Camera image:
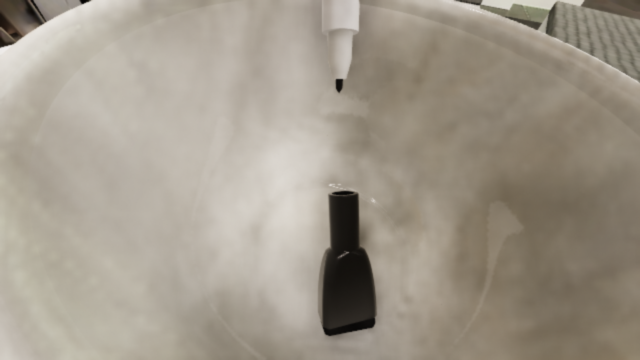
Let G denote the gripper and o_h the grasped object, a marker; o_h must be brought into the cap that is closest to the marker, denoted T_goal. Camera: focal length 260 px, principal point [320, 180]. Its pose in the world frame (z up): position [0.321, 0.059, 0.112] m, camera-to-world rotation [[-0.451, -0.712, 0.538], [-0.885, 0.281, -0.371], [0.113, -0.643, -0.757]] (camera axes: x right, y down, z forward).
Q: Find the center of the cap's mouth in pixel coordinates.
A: [343, 193]
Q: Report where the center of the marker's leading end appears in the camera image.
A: [338, 93]
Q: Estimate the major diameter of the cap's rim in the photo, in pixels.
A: 23 px
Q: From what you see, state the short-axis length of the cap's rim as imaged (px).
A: 4 px
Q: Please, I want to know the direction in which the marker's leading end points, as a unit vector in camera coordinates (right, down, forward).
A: [0.00, 0.95, 0.31]
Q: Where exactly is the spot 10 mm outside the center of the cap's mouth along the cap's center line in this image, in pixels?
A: [342, 162]
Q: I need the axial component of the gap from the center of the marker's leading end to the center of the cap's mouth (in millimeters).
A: 30.7 mm
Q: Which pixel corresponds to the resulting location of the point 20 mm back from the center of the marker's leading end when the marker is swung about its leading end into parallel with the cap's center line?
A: [336, 21]
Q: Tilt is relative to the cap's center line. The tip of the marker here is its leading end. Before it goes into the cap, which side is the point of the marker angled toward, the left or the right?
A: It's angled toward the left.
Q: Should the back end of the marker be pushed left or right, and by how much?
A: Left, 3°
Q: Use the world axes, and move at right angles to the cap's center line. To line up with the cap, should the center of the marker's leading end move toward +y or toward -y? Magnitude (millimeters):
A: -y, 2.7 mm
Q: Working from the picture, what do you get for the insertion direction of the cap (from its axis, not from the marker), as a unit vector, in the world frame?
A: [-0.67, 0.20, -0.72]
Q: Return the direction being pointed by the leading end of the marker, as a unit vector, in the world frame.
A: [-0.51, 0.15, -0.85]
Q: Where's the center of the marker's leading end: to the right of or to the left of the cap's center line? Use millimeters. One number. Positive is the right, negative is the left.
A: -0.2
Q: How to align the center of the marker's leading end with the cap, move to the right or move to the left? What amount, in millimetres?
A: Right, 0.2 mm
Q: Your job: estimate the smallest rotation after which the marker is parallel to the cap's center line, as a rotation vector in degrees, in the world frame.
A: [3, 11, 0]
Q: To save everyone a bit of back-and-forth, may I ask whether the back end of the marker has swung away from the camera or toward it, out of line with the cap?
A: Toward
